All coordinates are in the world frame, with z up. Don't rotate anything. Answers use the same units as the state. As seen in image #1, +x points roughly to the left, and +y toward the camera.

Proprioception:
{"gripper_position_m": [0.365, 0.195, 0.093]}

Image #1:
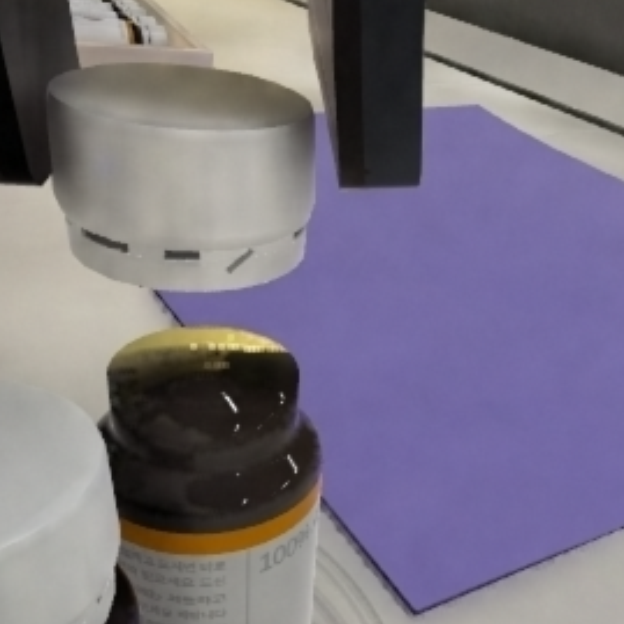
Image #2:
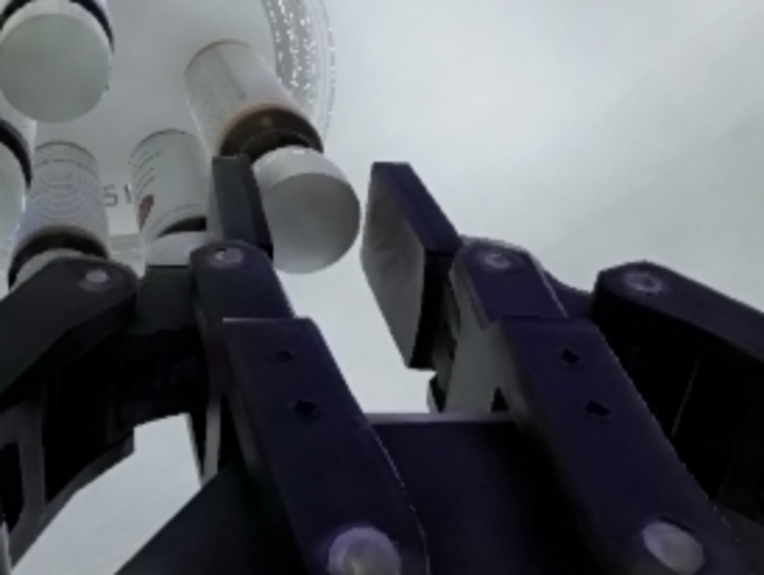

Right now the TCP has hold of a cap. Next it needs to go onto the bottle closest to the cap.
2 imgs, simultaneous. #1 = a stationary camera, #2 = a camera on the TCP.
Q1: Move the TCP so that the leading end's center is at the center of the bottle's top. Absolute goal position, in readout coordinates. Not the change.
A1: [0.364, 0.197, 0.081]
